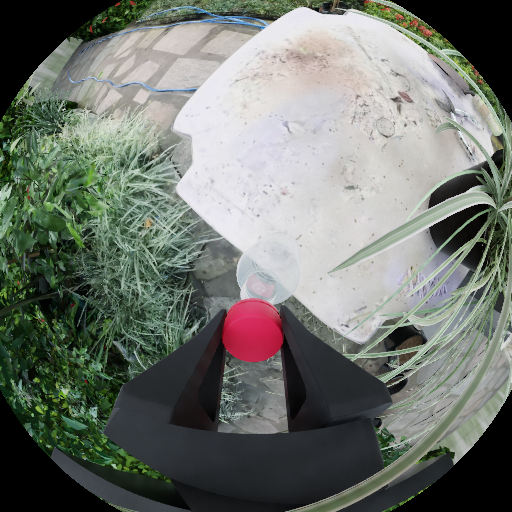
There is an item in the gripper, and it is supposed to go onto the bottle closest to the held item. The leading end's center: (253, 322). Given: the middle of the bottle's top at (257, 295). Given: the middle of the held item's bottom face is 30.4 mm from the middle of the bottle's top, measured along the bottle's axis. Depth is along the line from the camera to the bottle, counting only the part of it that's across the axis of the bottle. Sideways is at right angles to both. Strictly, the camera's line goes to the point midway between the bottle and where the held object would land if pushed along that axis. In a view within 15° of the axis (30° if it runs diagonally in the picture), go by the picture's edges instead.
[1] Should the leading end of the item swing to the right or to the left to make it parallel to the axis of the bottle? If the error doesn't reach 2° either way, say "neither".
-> Right

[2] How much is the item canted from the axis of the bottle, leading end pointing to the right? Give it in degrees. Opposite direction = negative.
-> -10

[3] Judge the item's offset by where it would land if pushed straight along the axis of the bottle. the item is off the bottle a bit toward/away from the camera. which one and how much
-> away, 2.9 mm

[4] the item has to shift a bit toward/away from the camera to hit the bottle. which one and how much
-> toward, 2.9 mm
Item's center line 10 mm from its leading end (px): (253, 332)
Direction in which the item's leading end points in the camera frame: [0.00, -0.21, 0.98]
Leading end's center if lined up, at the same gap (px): (247, 315)
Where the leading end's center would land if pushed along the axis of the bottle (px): (262, 301)
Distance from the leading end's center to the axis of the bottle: 5.5 mm
